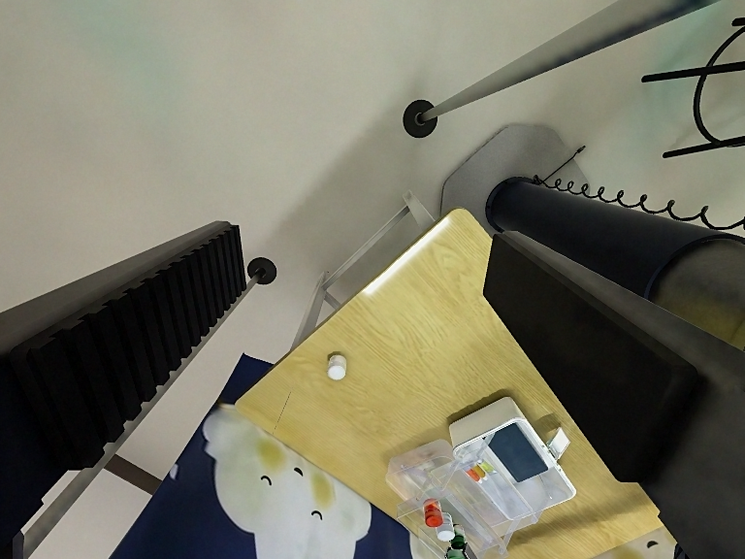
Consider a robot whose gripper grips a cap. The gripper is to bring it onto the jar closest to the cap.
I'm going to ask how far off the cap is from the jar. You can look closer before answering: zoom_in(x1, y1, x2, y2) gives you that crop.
zoom_in(400, 459, 500, 559)
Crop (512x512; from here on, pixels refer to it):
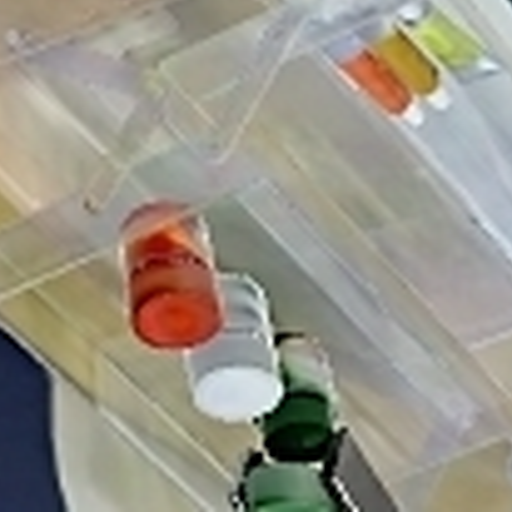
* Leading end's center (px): (292, 479)

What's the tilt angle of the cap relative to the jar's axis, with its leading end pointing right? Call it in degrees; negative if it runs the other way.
+7.9

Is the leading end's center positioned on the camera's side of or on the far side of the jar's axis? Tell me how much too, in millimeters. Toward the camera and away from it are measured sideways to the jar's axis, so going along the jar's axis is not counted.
Hard to tell from this view: somewhere between 14 mm to the camera's side and 1 mm to the camera's side. A closer look or another angle would help.
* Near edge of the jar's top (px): (296, 421)
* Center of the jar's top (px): (301, 443)
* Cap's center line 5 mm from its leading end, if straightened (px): (295, 495)
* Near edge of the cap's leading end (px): (287, 462)

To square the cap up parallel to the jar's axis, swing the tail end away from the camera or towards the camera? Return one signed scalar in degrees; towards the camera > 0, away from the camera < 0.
+9.8

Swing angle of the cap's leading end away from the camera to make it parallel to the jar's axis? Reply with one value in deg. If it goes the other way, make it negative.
+9.8
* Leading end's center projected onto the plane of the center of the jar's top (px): (283, 437)
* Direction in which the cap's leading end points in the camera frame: [0.10, -0.56, 0.82]
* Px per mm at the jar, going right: 2.7
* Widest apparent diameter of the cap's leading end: 94 px
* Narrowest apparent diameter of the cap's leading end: 34 px
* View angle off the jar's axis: 62.8°
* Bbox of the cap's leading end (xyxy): [245, 462, 339, 496]
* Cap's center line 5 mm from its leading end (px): (293, 496)
